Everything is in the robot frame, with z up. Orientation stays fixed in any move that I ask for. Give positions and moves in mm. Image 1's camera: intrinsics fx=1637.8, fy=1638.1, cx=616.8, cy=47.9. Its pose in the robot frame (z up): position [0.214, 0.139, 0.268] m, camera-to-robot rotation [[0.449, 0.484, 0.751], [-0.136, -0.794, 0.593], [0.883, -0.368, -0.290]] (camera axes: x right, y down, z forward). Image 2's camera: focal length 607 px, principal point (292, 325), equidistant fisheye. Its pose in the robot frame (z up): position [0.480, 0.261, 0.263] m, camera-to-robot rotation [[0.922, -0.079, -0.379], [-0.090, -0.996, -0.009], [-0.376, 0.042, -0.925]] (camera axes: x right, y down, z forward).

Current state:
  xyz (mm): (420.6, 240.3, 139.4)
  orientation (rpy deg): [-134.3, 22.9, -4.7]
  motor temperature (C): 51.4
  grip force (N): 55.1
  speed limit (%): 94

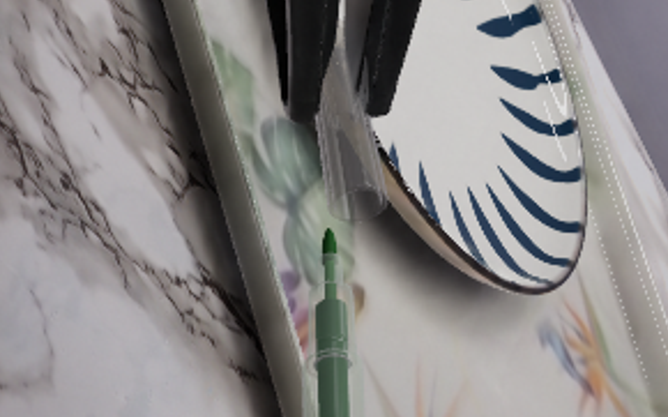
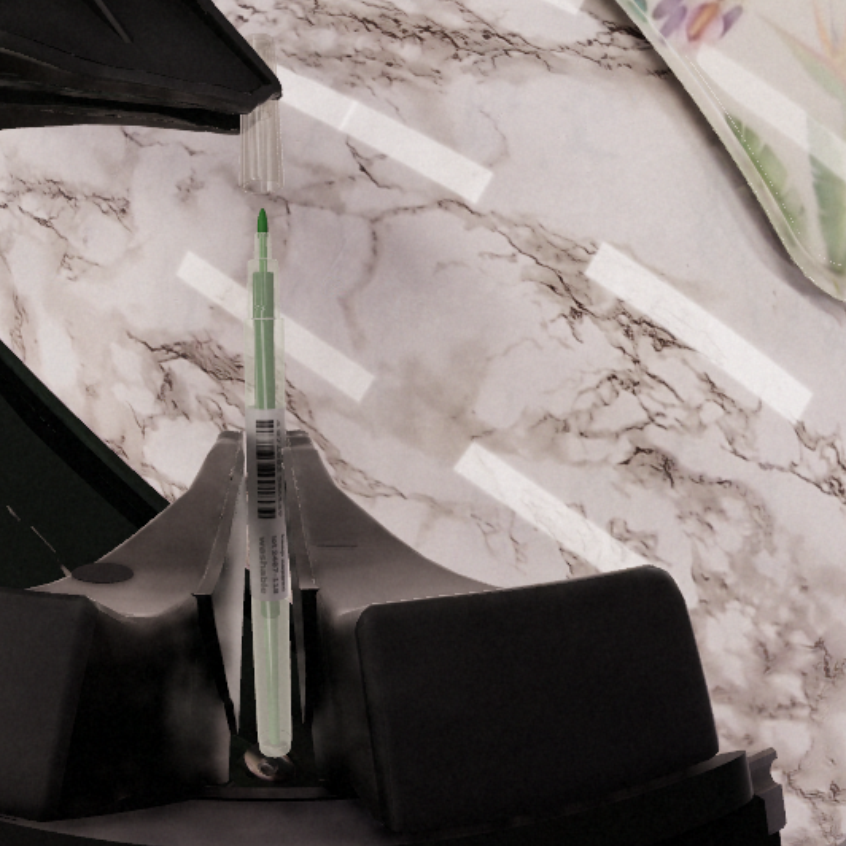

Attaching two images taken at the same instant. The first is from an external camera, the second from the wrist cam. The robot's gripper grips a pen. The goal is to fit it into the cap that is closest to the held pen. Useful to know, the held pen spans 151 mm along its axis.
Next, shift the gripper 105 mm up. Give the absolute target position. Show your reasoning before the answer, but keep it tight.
Now at (420.6, 240.3, 139.4)
Move by (0.0, 0.0, 105.0)
x: 420.6 + 0.0 = 420.6
y: 240.3 + 0.0 = 240.3
z: 139.4 + 105.0 = 244.4
So: (420.6, 240.3, 244.4)
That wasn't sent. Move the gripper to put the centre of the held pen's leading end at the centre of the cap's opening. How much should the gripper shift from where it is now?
(2.5, 4.1, 4.6)
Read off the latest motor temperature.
51.4 C
